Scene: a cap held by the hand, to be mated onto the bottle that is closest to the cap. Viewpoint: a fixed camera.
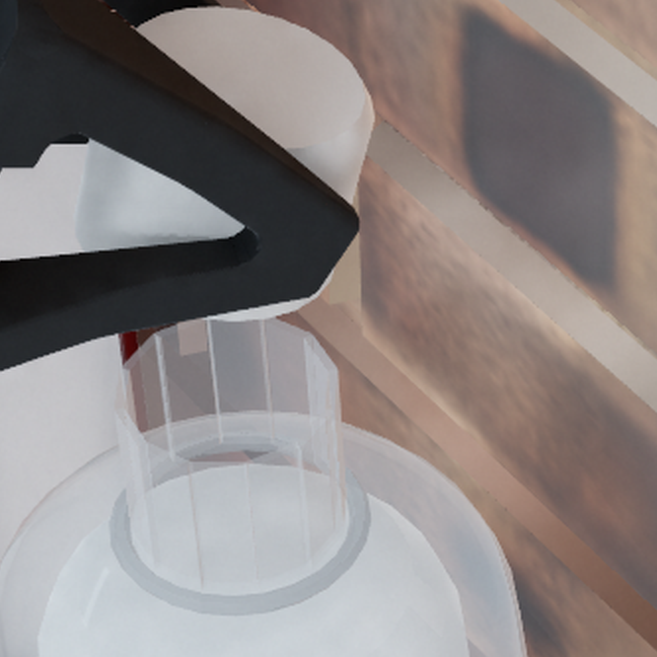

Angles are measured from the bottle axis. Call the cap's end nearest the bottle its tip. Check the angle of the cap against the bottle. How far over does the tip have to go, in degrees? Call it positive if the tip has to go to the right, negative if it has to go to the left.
+14°
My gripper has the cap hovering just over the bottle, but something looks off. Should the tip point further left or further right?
Further right.
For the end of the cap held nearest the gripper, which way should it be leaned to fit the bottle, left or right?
left
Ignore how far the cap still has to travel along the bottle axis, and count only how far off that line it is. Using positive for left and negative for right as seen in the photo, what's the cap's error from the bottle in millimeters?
+0.7 mm
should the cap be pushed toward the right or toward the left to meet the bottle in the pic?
toward the right
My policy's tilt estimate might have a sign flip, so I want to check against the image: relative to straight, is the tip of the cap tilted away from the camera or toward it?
The tip is tilted toward the camera.
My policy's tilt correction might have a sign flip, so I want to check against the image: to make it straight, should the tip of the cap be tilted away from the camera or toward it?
The tip should be tilted away from the camera.
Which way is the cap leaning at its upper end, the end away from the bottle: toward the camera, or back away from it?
Back away from it
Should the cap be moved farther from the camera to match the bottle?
No
